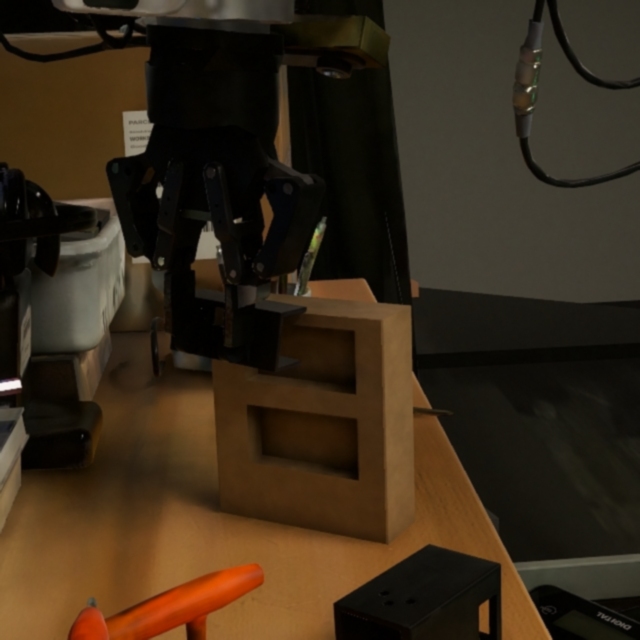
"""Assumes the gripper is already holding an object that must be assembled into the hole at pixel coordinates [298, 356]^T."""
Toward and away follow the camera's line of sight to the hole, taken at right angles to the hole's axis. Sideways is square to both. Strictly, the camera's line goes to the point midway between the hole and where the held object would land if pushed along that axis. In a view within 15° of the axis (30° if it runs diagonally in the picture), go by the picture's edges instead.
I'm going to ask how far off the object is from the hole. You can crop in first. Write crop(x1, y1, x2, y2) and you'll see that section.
crop(80, 130, 430, 480)
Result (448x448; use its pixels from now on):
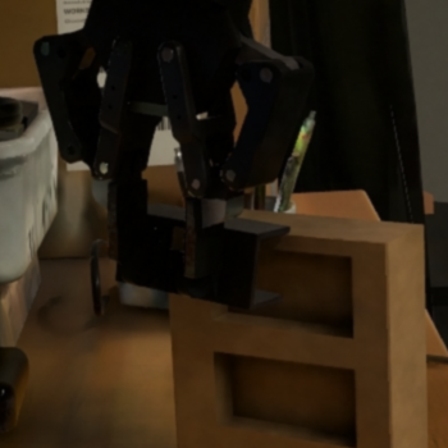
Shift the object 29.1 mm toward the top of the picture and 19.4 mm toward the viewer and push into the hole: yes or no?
No. That move goes the wrong way. Swing the object's rear end 6° toward the bottom of the picture and 4° away from the viewer, pivoting on its leading end. Turn it 5° anticlockwise, as seen from its rear end. Shift the object 29.1 mm toward the bottom of the picture and 19.4 mm toward the viewer. Then slide it straight in.
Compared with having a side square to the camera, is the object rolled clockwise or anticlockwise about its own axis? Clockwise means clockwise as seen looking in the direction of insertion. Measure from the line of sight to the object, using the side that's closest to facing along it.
clockwise
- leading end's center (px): (219, 250)
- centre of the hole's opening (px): (279, 289)
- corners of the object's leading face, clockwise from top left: (157, 201), (290, 226), (283, 301), (151, 273)
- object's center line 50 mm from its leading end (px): (161, 261)
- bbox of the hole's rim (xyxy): [207, 242, 353, 338]
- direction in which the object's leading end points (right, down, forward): [0.48, -0.10, 0.87]
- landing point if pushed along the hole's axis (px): (224, 248)
